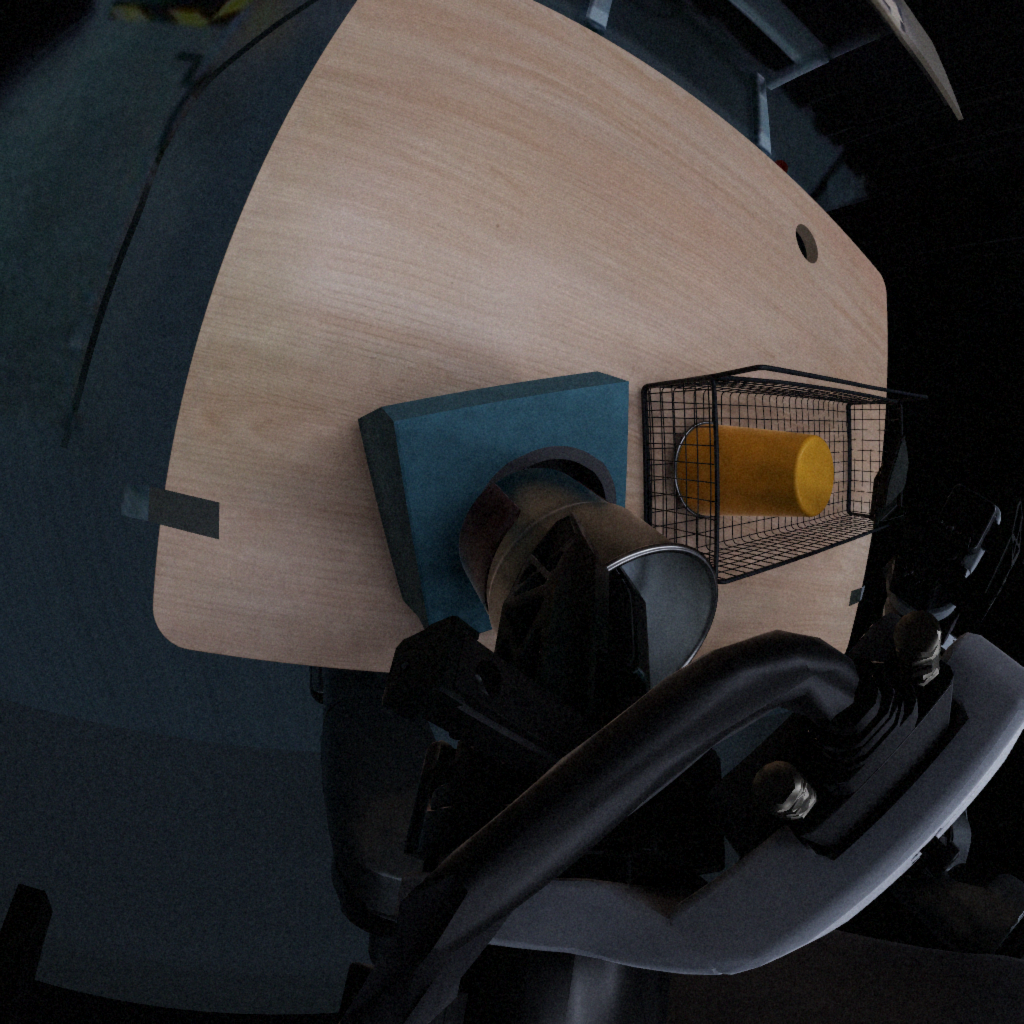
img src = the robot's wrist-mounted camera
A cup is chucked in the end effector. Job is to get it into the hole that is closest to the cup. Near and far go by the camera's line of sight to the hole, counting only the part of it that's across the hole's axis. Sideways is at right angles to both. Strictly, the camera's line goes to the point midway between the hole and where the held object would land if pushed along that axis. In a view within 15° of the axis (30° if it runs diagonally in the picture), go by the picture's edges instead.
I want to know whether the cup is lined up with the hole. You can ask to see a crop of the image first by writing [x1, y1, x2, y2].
[270, 360, 620, 710]
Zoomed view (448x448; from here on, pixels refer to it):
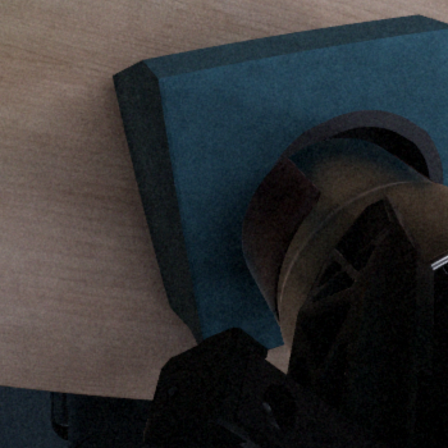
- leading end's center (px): [328, 220]
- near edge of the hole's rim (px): [299, 157]
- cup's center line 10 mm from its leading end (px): [340, 234]
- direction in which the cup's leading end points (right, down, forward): [-0.39, -0.43, 0.82]
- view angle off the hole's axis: 39°
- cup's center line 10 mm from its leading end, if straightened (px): [341, 233]
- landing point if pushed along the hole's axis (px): [306, 199]
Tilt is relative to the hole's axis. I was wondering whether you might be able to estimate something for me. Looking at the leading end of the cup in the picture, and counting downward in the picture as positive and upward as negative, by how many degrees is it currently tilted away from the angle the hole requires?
-2°
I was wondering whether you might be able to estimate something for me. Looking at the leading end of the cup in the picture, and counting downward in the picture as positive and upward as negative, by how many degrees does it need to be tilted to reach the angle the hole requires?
+2°
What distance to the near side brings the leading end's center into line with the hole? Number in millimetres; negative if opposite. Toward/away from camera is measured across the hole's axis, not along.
-21.1
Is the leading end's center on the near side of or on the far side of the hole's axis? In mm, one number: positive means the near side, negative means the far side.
21.1
